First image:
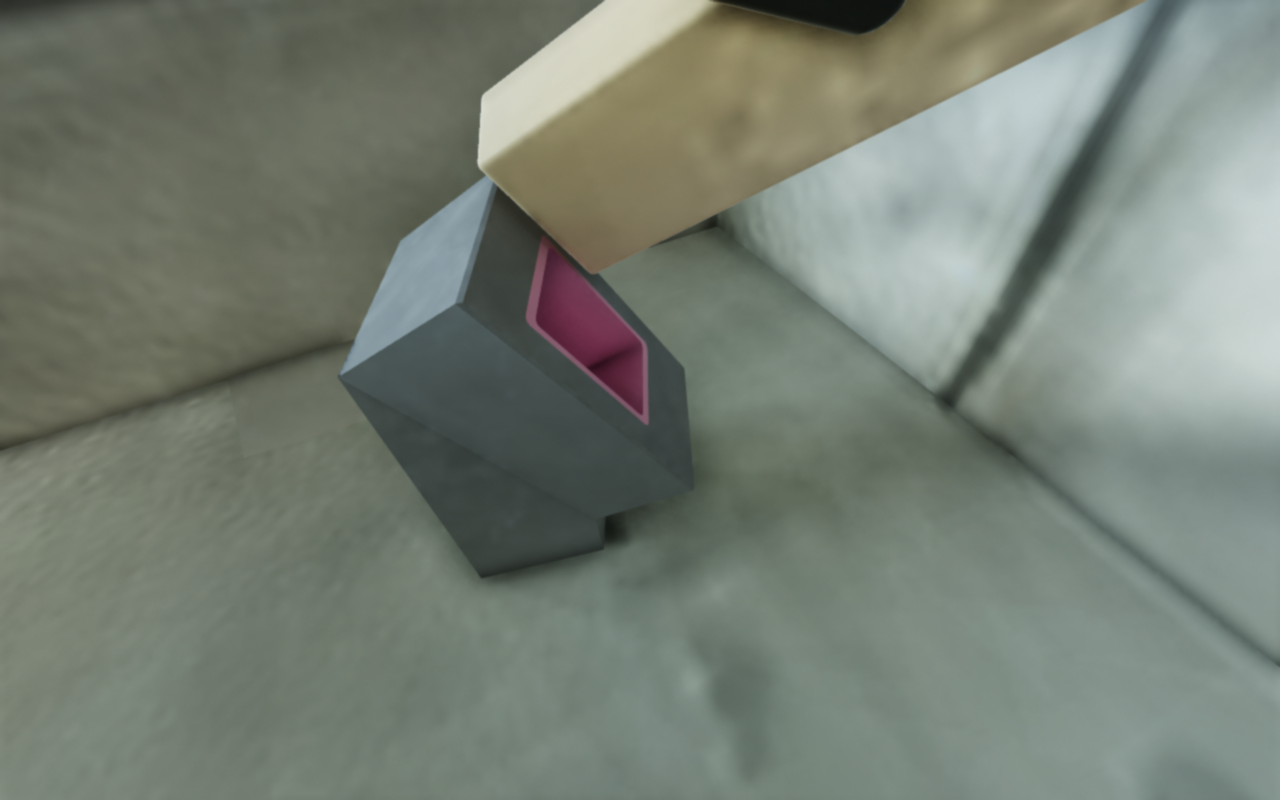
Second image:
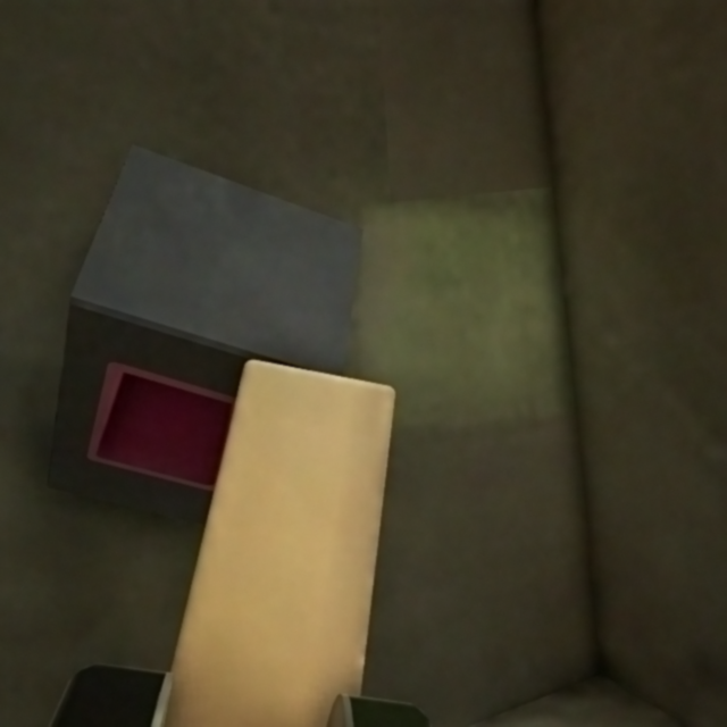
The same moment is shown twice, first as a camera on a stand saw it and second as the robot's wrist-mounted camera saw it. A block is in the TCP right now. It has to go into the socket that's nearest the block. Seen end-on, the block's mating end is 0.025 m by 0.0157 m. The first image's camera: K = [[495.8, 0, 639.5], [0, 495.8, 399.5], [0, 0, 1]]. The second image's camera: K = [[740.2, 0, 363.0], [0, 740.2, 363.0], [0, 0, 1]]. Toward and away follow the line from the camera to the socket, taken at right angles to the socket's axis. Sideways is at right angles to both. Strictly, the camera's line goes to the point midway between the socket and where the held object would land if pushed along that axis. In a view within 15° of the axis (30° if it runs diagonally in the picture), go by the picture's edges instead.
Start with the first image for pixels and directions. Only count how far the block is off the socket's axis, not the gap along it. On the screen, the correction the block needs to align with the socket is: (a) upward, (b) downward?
(b) downward

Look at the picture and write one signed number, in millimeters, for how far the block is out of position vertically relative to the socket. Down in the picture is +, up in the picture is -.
-22 mm

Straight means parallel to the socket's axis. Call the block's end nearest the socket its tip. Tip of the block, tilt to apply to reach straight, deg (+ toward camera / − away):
-2°

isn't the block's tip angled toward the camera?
yes

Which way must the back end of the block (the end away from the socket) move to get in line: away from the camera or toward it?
Toward it

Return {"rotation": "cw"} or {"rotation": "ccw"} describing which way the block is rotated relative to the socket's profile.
{"rotation": "ccw"}

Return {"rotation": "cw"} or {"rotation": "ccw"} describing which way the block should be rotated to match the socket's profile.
{"rotation": "cw"}

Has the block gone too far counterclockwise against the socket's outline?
Yes
